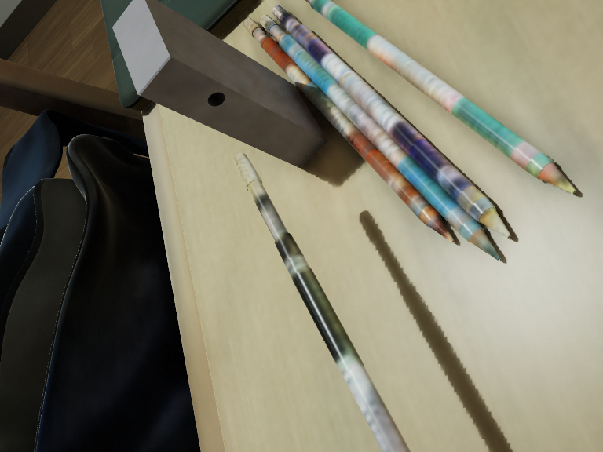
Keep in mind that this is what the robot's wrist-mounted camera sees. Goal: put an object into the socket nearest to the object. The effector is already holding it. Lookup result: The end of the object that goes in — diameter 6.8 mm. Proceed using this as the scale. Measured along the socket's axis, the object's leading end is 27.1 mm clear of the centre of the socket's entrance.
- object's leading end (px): [239, 157]
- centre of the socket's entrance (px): [216, 99]
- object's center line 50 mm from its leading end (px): [292, 257]
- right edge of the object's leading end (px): [245, 153]
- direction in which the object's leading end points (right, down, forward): [-0.43, -0.77, 0.47]
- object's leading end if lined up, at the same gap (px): [238, 144]
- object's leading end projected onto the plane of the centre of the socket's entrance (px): [217, 112]
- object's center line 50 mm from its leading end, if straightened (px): [286, 256]

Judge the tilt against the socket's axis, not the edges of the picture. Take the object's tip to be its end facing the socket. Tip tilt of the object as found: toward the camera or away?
As found, the tip is tilted 3.2° toward the camera.

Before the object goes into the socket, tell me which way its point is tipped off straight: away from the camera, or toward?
Toward

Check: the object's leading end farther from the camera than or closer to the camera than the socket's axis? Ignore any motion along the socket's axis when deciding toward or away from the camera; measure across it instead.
farther

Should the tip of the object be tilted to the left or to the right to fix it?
The tip should be tilted to the right.

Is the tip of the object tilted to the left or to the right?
The tip is tilted to the left.
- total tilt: 3.8°
